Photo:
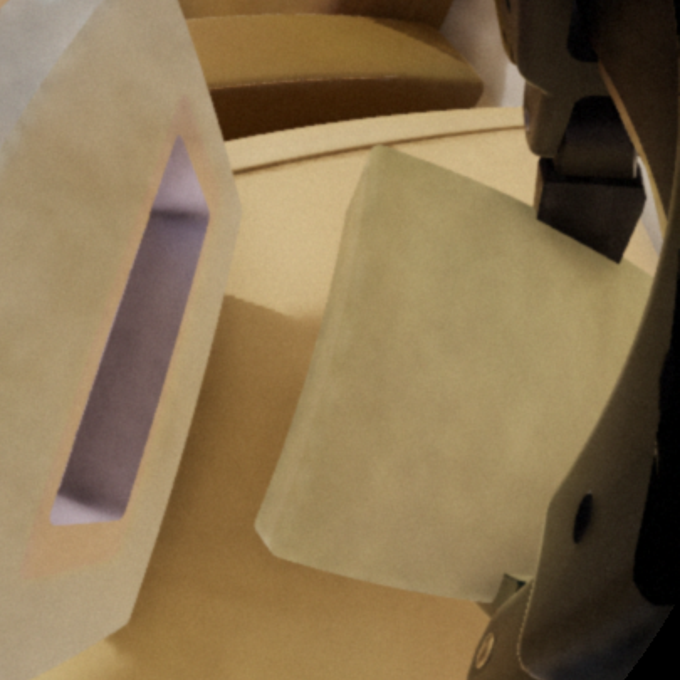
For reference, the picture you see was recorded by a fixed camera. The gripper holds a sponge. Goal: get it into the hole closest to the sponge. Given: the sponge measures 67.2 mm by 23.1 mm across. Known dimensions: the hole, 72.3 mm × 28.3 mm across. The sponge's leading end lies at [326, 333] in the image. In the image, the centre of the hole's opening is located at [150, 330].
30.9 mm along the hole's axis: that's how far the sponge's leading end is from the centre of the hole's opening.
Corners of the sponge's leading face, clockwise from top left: [373, 138], [265, 554], [249, 529], [344, 210]
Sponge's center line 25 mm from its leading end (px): [457, 377]
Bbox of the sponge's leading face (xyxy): [249, 138, 373, 554]
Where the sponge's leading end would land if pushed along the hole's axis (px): [151, 308]
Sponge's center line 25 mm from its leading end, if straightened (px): [470, 353]
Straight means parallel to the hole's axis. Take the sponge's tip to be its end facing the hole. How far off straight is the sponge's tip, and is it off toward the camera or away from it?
9°, toward the camera
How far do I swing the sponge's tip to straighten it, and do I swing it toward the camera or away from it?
9°, away from the camera
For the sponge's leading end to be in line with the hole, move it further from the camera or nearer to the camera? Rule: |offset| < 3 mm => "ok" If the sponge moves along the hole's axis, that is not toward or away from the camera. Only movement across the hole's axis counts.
ok
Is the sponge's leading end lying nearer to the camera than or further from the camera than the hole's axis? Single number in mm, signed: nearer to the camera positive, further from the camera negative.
+1.3
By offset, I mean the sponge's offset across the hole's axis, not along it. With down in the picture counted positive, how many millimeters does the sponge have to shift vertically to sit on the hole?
3.9 mm
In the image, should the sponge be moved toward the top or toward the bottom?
Bottom
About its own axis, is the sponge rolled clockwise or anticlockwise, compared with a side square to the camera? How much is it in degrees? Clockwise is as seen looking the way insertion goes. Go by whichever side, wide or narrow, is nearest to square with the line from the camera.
22° clockwise
